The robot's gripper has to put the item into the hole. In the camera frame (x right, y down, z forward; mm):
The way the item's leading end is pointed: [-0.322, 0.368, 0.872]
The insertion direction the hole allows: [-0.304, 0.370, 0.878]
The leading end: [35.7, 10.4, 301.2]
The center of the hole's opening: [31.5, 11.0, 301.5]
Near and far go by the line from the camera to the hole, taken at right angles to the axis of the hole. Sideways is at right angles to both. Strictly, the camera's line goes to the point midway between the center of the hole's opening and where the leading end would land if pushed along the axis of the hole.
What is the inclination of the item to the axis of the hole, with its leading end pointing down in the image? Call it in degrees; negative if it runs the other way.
-1
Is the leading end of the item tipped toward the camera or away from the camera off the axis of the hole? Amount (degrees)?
Toward, 1°
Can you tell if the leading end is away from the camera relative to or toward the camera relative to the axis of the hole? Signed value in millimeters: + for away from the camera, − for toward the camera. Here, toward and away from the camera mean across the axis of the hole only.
+3.2
